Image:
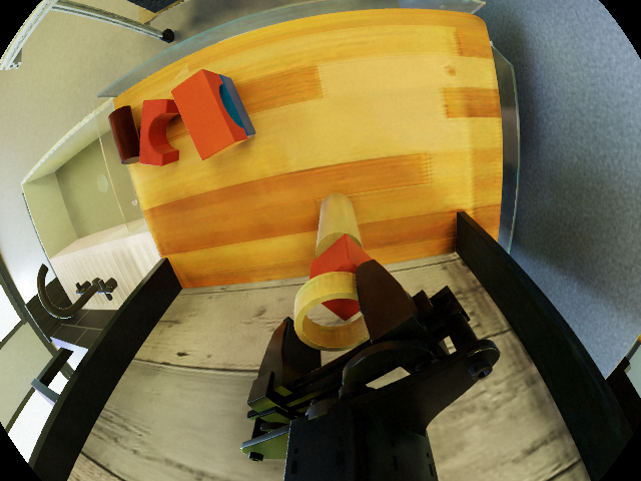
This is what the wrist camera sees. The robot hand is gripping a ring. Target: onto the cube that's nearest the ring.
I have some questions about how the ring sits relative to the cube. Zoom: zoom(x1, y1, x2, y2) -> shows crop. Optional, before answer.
zoom(250, 210, 430, 390)
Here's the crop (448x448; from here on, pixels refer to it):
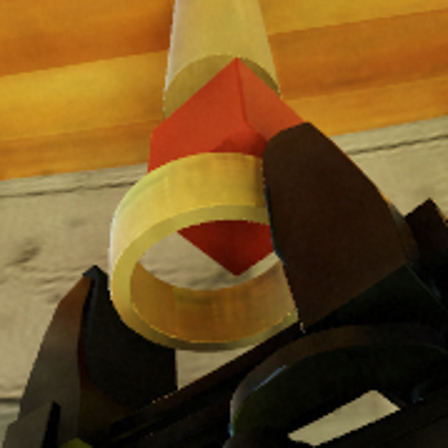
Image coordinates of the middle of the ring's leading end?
(212, 233)
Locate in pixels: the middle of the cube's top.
(241, 207)
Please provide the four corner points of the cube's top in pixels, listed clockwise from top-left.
(140, 206), (245, 120), (339, 206), (236, 279)
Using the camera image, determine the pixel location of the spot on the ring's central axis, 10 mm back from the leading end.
(218, 269)
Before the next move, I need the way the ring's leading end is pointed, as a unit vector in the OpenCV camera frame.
[-0.05, -0.47, 0.88]
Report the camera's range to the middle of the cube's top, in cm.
13.2 cm
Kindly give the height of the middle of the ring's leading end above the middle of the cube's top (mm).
5.8 mm
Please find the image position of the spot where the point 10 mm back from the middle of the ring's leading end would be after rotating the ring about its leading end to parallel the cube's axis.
(213, 267)
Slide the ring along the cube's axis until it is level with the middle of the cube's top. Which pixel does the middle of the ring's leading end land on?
(212, 216)
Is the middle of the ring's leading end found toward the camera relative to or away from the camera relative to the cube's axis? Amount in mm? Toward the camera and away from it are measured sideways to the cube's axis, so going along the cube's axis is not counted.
Away, 1.8 mm
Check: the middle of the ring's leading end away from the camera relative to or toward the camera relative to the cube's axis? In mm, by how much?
Away, 1.8 mm
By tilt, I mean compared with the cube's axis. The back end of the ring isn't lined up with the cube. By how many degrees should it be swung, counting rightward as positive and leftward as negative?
-5.2°
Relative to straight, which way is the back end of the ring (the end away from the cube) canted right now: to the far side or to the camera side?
Far side
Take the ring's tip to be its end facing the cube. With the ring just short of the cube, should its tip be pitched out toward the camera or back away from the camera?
Back away from the camera
